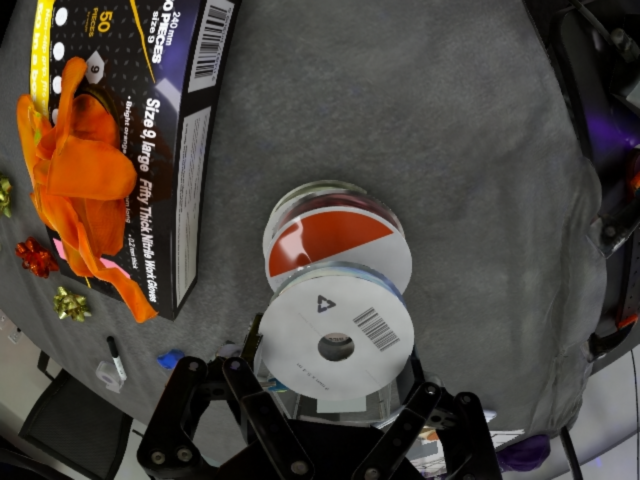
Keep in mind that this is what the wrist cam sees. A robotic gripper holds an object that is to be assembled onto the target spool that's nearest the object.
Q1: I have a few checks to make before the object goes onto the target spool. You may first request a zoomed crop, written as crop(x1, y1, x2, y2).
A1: crop(180, 110, 510, 440)
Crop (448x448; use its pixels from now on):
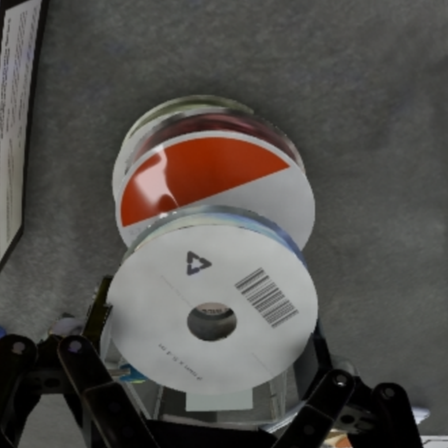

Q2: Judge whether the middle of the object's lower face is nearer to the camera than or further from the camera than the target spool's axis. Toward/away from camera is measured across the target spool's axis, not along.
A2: further

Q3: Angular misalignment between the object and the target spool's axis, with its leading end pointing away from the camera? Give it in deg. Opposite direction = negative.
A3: +16

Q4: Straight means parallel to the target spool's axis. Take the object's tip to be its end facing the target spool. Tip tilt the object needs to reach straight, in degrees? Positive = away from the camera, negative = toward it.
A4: -16°

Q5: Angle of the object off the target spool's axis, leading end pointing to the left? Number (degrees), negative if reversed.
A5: +1

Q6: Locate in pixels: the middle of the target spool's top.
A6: (215, 222)

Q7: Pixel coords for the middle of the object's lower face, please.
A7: (213, 295)

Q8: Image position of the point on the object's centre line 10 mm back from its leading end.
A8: (213, 308)

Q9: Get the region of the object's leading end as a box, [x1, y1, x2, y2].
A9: [117, 204, 308, 365]

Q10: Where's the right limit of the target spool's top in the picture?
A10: (314, 223)

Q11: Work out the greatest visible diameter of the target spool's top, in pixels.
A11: 200

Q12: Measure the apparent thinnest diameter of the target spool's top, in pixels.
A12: 156

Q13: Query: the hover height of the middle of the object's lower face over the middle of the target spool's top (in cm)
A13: 4.08

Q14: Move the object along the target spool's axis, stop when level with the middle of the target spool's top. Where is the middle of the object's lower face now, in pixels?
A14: (214, 232)

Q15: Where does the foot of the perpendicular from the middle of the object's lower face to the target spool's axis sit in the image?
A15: (213, 285)

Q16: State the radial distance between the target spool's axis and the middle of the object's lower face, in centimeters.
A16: 0.63
